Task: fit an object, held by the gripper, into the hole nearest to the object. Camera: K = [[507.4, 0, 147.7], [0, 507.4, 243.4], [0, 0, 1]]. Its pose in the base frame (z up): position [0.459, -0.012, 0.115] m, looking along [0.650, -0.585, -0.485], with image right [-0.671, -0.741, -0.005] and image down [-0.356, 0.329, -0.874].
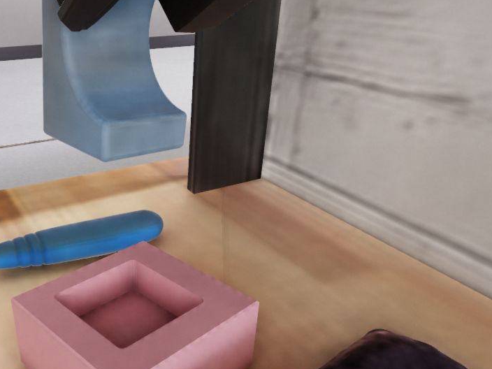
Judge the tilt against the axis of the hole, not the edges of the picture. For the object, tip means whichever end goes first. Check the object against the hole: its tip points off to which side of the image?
Left
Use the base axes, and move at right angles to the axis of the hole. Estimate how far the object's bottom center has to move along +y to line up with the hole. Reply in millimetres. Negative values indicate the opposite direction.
+8.2
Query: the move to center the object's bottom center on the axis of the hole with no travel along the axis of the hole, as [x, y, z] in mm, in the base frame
[-14.8, 8.2, 0.0]
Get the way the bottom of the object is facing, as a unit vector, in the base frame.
[0.04, 0.08, -1.00]
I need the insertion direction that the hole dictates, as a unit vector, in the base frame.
[0.00, 0.00, -1.00]
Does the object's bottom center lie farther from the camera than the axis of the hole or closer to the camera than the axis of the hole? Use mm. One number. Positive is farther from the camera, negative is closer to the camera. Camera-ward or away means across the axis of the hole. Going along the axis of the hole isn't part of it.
+16.7
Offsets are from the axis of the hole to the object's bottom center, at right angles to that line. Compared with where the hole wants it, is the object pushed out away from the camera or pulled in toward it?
Pushed out
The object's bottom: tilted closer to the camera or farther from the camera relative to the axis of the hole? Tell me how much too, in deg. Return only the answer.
closer, 1 degree
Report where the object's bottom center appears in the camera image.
(113, 141)
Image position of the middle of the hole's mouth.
(128, 298)
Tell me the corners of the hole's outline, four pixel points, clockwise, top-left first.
(51, 296), (133, 258), (206, 300), (121, 350)
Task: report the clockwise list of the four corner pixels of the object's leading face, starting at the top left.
(41, 134), (120, 123), (185, 148), (103, 164)
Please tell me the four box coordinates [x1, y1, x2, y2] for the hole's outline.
[51, 258, 206, 350]
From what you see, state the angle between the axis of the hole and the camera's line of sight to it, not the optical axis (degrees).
55 degrees
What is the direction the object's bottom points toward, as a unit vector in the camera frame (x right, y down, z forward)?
[-0.08, 0.88, 0.46]
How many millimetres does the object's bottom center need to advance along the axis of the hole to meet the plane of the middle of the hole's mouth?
44.0 mm
